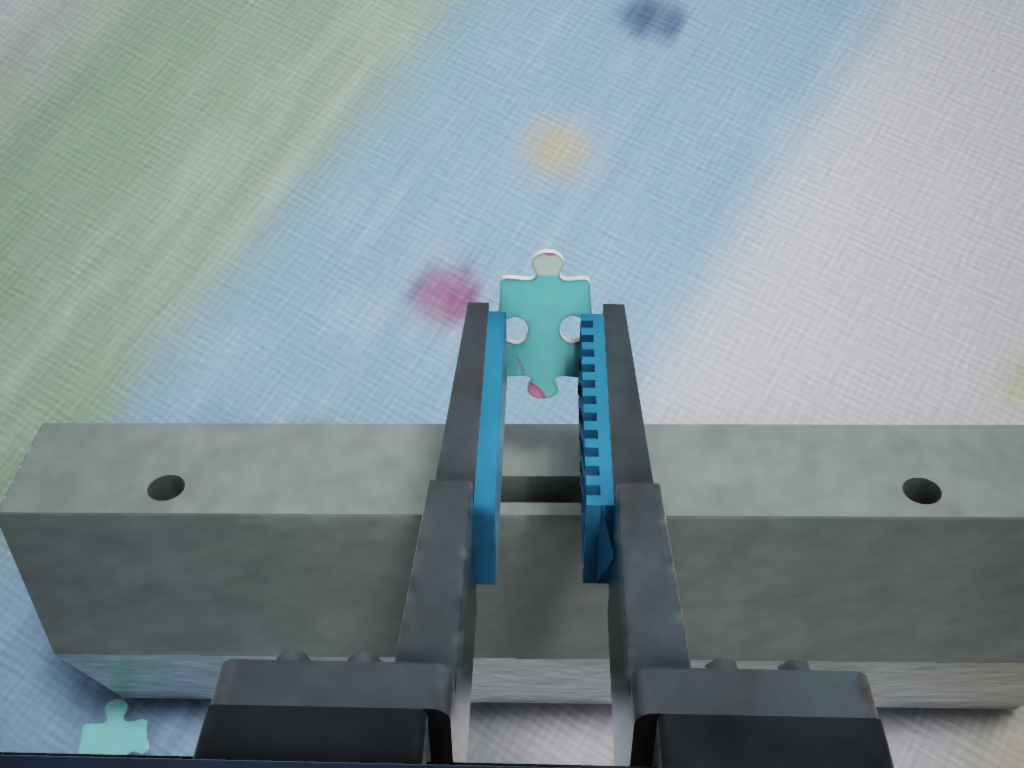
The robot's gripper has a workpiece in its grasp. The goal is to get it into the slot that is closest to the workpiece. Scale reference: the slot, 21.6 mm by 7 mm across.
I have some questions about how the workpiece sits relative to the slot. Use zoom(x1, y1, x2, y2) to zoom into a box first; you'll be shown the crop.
zoom(270, 170, 720, 620)
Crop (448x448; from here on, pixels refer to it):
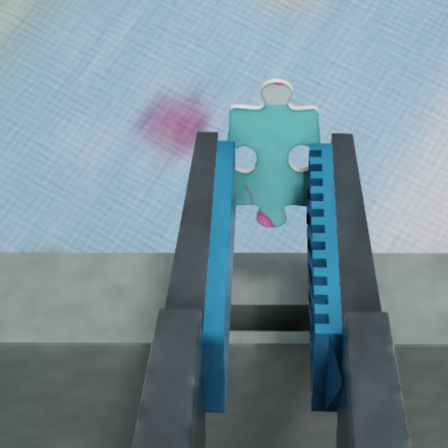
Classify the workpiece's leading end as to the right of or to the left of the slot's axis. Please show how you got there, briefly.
Leading end at (271, 225), slot at (268, 317)
Gap along the axis ≈ 18.2 mm
Pushed straight in, it lands at (272, 299)
Its miss has a component of 4.3 px right
Scale that way ≈ 5.33 px/mm
Offset = 4.3 / 5.33 = 0.8 mm
Answer: right
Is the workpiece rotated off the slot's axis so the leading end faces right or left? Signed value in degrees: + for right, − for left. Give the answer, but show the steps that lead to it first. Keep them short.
Leading end at (271, 225)
20 mm back along its center line: (273, 129)
If it were straight, that would be at (270, 134)
The difference has a component of 3.2 px right
At about 5.91 px/mm, that's 3.2 / 5.91 = 0.5 mm
Its tail end leans asin(0.5 / 20) = 1° that way, so its leading end points left
Answer: -1
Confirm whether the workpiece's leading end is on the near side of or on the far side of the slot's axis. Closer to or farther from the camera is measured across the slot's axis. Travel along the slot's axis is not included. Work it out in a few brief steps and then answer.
Leading end at (271, 225), slot at (268, 317)
Gap along the axis ≈ 18.2 mm
Pushed straight in, it lands at (272, 299)
Its miss has a component of 18.2 px to the far side
Scale that way ≈ 3.7 px/mm
Offset = 18.2 / 3.7 = 4.9 mm
Answer: far side
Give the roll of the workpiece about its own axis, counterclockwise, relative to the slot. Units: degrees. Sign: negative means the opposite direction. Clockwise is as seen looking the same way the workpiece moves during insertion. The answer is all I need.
0
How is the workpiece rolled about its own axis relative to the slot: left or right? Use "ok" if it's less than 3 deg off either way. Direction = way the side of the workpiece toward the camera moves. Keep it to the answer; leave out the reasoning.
ok
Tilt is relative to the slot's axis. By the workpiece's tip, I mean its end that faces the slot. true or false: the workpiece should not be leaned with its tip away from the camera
false
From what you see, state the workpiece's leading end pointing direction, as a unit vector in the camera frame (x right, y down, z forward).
[0.00, 0.83, 0.56]
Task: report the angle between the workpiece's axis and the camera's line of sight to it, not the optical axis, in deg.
55
